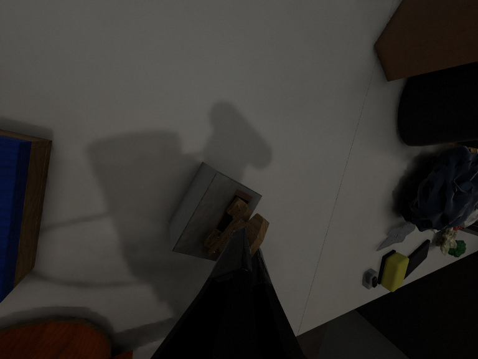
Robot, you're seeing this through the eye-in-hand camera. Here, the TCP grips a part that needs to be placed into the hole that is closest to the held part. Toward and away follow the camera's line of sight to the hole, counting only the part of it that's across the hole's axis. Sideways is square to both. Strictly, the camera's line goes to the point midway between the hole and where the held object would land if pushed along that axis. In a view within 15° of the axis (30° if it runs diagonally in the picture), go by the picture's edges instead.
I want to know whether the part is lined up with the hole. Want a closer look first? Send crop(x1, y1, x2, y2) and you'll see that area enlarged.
crop(150, 160, 260, 270)
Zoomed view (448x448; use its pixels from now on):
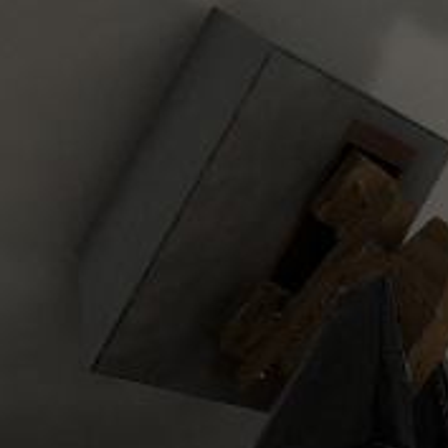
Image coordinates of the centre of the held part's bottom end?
(301, 251)
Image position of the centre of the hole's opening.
(316, 259)
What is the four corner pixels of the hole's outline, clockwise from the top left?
(347, 141), (401, 168), (286, 372), (226, 355)
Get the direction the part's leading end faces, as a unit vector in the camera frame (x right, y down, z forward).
[-0.39, -0.26, 0.88]
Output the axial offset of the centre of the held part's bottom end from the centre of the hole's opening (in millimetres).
3.4 mm
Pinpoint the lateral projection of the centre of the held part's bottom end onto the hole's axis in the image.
(322, 267)
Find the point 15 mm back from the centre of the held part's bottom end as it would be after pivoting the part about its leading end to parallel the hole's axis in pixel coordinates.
(329, 289)
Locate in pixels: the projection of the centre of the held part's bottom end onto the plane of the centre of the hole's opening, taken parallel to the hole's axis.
(295, 244)
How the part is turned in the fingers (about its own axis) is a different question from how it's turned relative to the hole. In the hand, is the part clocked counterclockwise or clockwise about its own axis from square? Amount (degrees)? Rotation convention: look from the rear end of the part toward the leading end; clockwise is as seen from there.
Counterclockwise, 1°
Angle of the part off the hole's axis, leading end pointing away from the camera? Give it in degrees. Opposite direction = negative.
0
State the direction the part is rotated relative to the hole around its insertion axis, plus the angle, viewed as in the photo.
clockwise, 9°
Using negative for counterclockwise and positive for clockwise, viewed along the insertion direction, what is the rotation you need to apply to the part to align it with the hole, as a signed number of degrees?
-9°
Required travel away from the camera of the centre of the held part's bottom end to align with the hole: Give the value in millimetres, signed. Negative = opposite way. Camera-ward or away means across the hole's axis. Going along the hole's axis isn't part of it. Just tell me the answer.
6.3
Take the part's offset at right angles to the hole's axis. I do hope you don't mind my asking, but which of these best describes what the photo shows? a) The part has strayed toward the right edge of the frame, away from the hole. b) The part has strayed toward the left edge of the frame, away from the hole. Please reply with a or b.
b
